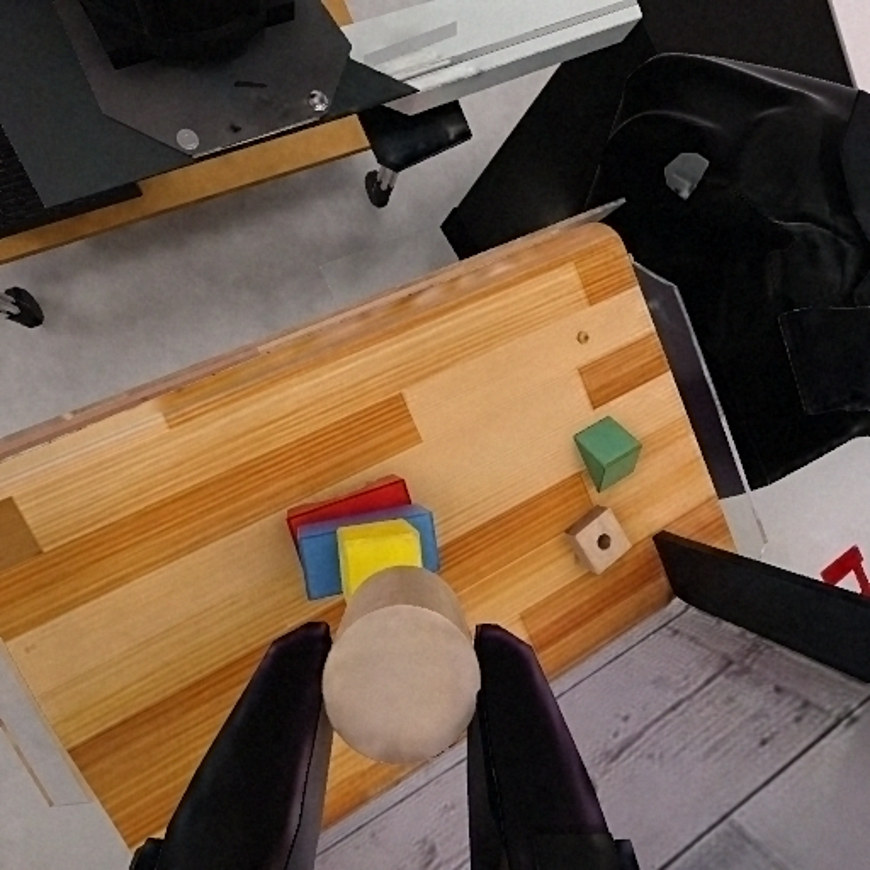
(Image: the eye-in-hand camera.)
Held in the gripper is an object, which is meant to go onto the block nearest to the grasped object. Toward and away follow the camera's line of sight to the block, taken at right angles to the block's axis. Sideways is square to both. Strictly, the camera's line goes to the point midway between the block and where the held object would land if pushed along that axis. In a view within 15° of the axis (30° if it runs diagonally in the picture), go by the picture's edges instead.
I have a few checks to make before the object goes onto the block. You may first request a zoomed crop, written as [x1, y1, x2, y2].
[230, 430, 550, 750]
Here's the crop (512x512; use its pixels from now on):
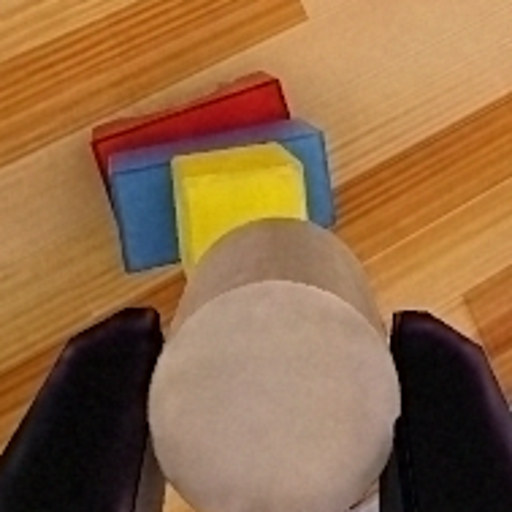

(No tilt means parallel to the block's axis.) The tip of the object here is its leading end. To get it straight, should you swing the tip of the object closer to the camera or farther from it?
closer

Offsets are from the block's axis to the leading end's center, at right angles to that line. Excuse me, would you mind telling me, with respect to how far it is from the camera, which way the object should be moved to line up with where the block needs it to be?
Farther from the camera

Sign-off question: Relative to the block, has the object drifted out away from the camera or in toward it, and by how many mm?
In toward the camera, 12.5 mm

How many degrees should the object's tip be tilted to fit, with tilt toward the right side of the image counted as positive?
-10°

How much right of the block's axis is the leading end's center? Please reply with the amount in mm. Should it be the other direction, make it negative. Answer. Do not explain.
-2.8

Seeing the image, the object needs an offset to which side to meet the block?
The right
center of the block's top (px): (248, 230)
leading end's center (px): (277, 311)
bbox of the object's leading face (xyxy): [182, 215, 372, 407]
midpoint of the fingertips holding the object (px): (275, 357)
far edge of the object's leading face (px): (323, 394)
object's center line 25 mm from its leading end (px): (275, 389)
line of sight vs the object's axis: 20°
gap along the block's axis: 74.7 mm
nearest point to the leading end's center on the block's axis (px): (333, 368)
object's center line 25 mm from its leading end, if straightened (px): (321, 391)
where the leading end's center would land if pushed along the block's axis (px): (213, 193)
